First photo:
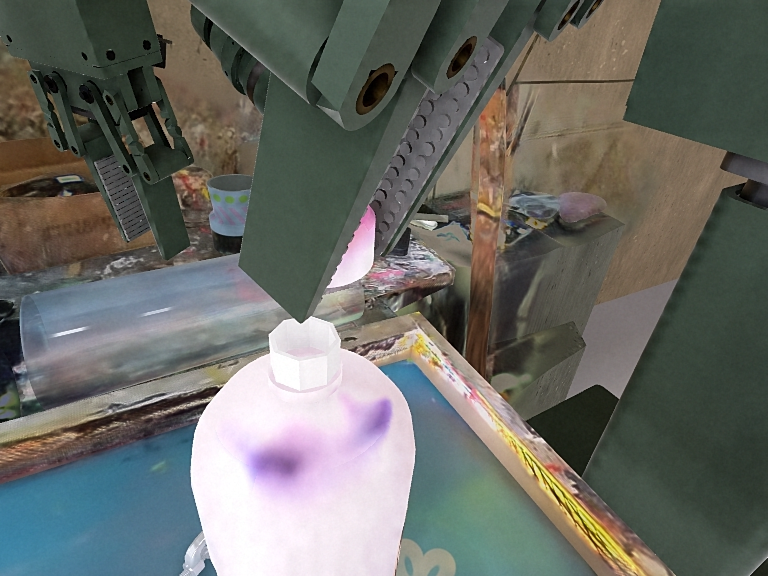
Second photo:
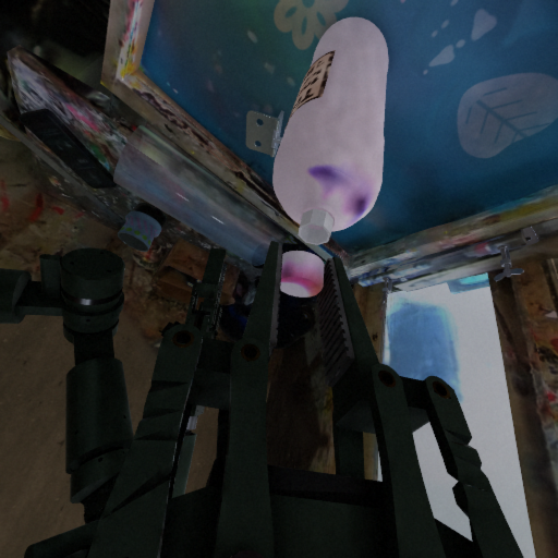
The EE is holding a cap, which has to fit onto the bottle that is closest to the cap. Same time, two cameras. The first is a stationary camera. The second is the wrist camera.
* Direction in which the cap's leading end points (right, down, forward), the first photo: [-0.05, 0.78, 0.63]
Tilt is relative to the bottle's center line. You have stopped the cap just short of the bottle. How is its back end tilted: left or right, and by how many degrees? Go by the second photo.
Right, 6°
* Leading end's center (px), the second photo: (301, 264)
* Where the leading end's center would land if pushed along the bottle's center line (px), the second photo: (309, 228)
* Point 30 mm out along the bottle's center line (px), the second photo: (305, 272)
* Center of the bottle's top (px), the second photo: (313, 234)
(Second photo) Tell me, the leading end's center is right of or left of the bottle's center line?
Left
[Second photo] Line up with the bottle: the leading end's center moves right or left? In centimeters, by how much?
0.36 cm right
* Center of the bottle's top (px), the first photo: (304, 336)
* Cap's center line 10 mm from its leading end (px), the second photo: (299, 278)
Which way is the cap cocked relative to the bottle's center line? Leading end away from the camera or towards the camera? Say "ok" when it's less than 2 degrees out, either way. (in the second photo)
ok
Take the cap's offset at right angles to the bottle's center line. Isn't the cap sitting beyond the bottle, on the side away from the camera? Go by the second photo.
No
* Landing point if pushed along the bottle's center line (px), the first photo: (325, 335)
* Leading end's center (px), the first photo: (325, 259)
